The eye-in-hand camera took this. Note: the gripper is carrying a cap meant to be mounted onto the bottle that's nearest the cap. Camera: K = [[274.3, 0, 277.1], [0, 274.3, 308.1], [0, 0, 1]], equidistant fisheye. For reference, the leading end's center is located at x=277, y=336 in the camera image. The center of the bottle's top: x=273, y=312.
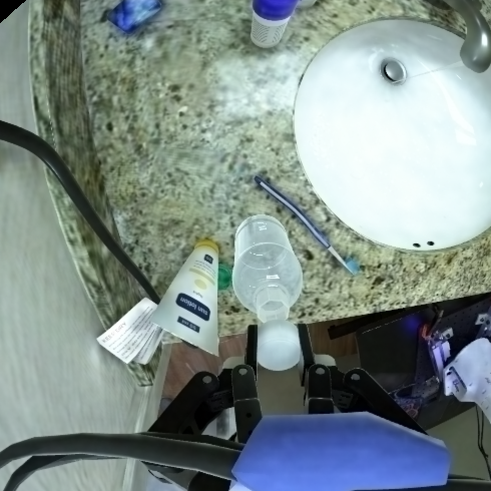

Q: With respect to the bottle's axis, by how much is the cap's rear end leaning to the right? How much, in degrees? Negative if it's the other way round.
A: -5
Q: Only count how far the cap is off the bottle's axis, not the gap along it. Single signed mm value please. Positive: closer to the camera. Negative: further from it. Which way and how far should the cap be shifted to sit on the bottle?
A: 6.0
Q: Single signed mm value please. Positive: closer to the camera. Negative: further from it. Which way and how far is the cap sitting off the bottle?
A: -6.0
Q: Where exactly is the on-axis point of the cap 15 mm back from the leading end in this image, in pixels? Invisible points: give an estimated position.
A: x=278, y=352
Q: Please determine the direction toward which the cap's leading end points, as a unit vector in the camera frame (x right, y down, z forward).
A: [-0.04, -0.59, 0.81]
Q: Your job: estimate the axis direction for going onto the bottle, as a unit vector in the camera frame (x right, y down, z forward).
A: [-0.12, -0.57, 0.82]
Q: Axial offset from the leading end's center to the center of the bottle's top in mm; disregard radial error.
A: 18.4 mm
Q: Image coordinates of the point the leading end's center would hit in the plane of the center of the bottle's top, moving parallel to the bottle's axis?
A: x=274, y=319
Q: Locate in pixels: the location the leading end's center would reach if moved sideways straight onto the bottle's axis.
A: x=276, y=329
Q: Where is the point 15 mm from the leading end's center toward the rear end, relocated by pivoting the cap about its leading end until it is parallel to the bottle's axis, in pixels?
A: x=280, y=351
